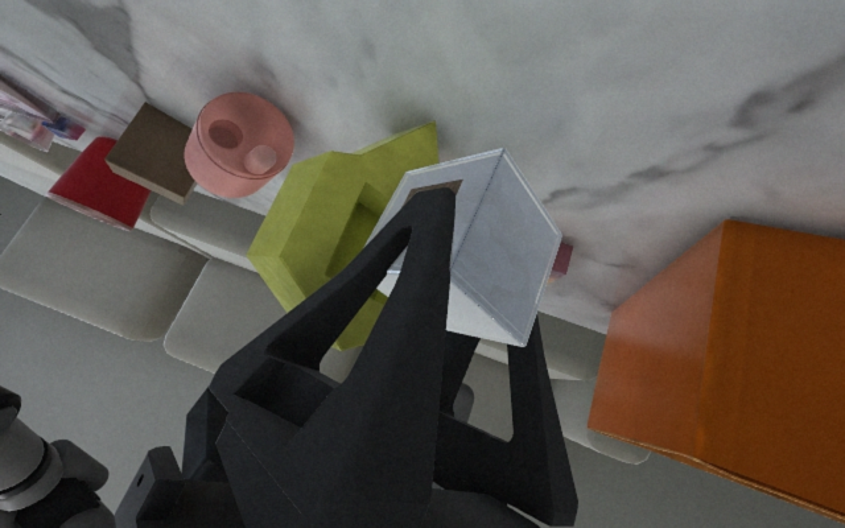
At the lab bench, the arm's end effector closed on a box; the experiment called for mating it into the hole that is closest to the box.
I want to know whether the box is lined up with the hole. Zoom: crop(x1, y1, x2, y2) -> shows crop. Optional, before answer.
crop(210, 90, 600, 480)
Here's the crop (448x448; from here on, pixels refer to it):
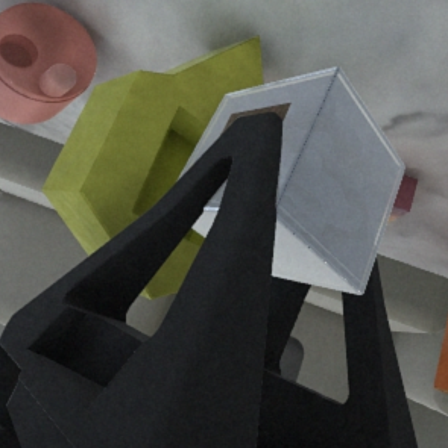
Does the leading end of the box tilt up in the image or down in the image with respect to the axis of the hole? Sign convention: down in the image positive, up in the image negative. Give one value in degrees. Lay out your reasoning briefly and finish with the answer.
Leading end at (238, 185)
30 mm back along its center line: (310, 186)
If it were straight, that would be at (311, 187)
The difference has a component of 1.5 px up in the image
At about 3.56 px/mm, that's 1.5 / 3.56 = 0.4 mm
Its tail end leans asin(0.4 / 30) = 1° that way, so its leading end points down in the image
Answer: 1
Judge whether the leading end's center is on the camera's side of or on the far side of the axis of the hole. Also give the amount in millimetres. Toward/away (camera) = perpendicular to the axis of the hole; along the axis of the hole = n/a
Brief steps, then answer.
Leading end at (238, 185), hole at (199, 183)
Gap along the axis ≈ 30.5 mm
Pushed straight in, it lands at (184, 184)
Its miss has a component of 14.8 px towards the camera
Scale that way ≈ 2.07 px/mm
Offset = 14.8 / 2.07 = 7.1 mm
Answer: Camera's side, 7.1 mm
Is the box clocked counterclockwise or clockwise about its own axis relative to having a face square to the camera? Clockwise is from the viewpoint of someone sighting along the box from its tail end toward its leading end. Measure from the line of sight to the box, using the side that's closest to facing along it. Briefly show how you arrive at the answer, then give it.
Across its leading end, its midline runs from (210, 242) to (263, 134)
Square to the camera, that would run from (238, 250) to (239, 121)
So it's rolled about 33° clockwise
Answer: Clockwise
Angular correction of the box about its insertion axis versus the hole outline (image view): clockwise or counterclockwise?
counterclockwise
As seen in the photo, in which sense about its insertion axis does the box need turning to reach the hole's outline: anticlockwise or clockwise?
anticlockwise
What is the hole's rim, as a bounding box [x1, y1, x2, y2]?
[130, 104, 253, 255]
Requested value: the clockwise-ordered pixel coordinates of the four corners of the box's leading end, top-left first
(224, 92), (296, 170), (251, 272), (160, 206)
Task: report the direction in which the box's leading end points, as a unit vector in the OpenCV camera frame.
[-0.68, -0.03, 0.73]
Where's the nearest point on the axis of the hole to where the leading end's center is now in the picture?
(254, 185)
